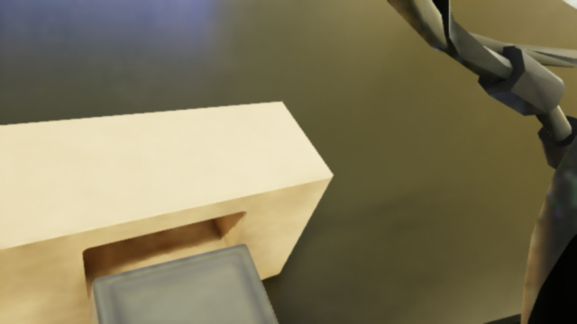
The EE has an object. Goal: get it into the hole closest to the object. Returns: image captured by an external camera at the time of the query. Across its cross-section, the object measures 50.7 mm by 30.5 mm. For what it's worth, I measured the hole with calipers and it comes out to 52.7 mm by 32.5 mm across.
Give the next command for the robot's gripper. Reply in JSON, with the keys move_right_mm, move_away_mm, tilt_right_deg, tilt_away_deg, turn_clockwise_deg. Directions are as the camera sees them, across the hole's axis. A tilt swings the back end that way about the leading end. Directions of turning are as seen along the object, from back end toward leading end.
{"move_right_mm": 2.3, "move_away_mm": -6.5, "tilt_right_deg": 3, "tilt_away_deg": -6, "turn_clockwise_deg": -3}
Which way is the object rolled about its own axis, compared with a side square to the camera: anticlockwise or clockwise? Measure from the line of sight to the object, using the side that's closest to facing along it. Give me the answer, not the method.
clockwise
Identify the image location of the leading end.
(169, 276)
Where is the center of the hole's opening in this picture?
(169, 254)
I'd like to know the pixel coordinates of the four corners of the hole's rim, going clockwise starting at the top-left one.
(81, 249), (248, 210), (230, 257), (88, 300)
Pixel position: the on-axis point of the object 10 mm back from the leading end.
(177, 303)
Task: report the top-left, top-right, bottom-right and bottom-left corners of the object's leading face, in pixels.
(91, 277), (247, 240), (224, 275), (88, 313)
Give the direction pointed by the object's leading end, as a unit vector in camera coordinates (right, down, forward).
[-0.40, -0.79, 0.47]
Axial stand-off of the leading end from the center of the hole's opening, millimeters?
5 mm
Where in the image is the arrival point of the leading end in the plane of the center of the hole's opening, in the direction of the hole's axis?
(165, 265)
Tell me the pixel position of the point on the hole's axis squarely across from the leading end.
(173, 265)
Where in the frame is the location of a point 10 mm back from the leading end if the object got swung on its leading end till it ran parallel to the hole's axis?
(178, 302)
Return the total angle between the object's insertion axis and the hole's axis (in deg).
6
